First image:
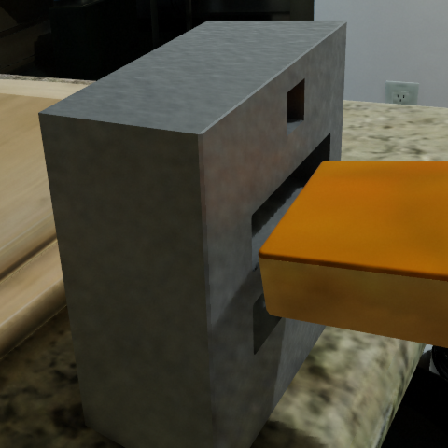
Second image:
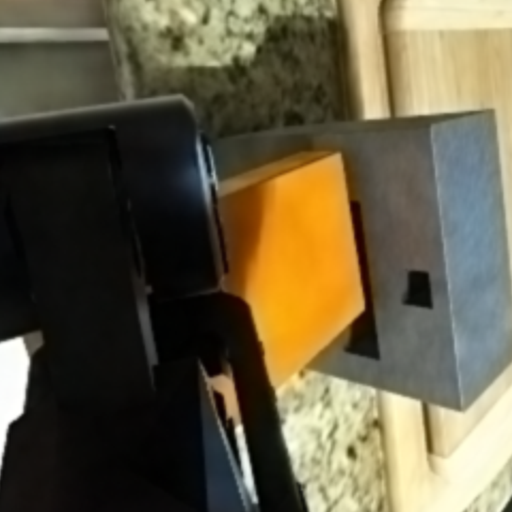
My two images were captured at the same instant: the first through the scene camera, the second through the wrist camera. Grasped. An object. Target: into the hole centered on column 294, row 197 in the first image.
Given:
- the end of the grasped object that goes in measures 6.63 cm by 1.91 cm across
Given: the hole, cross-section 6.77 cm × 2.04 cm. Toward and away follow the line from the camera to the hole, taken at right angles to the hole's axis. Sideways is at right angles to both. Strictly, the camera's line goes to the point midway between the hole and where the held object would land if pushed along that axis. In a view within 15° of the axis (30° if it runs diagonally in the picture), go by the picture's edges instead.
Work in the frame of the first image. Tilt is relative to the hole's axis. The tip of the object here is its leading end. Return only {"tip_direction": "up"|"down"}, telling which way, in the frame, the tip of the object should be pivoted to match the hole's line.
{"tip_direction": "up"}

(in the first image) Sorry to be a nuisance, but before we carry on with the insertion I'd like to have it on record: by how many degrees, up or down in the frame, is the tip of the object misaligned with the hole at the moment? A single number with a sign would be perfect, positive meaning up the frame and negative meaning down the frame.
-9°

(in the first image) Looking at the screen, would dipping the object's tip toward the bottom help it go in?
No

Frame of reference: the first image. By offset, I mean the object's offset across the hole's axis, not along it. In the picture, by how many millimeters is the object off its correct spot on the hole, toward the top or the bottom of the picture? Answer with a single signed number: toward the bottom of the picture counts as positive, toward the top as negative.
+10 mm

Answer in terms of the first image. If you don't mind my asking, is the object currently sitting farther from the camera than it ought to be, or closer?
closer
